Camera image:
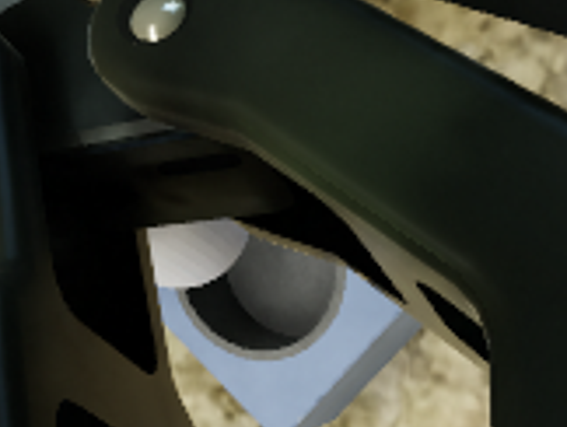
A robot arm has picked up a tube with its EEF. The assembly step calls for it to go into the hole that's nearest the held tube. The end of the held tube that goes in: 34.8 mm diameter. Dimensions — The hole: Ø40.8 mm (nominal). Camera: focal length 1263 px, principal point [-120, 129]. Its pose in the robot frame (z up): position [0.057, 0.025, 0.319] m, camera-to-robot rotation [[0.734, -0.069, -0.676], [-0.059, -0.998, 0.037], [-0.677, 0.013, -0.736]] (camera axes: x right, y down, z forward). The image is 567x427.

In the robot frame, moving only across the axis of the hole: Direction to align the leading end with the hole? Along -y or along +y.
-y
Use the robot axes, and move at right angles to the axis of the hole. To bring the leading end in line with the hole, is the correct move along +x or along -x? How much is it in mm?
14 mm +x
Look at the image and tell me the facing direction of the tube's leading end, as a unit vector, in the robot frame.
[-0.25, -0.21, -0.94]
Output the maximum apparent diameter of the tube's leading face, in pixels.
141
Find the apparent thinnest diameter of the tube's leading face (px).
136
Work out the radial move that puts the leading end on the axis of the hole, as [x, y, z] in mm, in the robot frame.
[13.5, -12.6, 0.0]
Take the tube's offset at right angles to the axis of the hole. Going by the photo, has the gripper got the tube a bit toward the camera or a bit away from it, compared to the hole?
A bit away from the camera, 12 mm.
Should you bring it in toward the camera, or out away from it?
In toward the camera
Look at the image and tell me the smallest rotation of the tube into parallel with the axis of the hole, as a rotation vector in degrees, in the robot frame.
[13, -15, 0]
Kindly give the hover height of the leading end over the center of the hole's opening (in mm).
10
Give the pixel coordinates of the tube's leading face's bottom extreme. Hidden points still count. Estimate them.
[191, 288]
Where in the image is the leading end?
[181, 218]
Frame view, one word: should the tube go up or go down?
down
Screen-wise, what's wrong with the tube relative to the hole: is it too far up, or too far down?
It's too far up on the screen.
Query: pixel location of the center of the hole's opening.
[254, 266]
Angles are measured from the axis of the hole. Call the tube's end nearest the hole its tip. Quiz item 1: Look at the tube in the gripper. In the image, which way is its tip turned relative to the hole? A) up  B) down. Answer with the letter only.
B
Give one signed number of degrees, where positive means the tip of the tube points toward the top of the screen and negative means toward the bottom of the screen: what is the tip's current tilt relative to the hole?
-10
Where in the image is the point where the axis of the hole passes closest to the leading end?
[235, 270]
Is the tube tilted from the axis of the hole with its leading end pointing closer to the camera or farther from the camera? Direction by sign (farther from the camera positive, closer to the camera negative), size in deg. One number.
+17
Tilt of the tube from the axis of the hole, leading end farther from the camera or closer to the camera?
Farther
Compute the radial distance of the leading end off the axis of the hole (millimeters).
19
